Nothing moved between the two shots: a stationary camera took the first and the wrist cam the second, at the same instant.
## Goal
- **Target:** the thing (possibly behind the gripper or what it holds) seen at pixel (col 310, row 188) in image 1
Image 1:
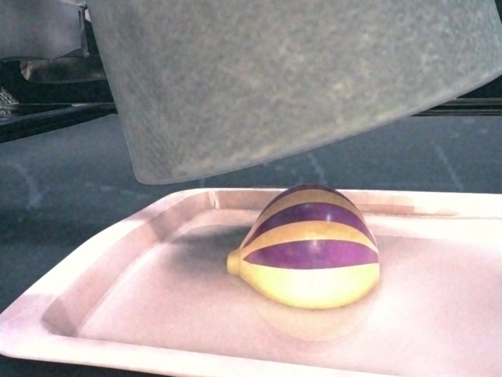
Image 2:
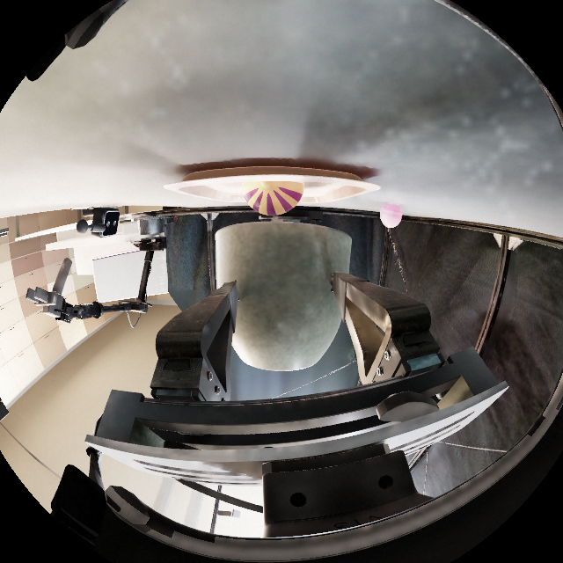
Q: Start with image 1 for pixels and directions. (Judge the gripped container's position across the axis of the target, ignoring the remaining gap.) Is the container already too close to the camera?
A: No
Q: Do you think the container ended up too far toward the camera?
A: No
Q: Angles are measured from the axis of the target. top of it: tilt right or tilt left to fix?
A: right
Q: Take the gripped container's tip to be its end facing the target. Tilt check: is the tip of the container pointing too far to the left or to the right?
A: right
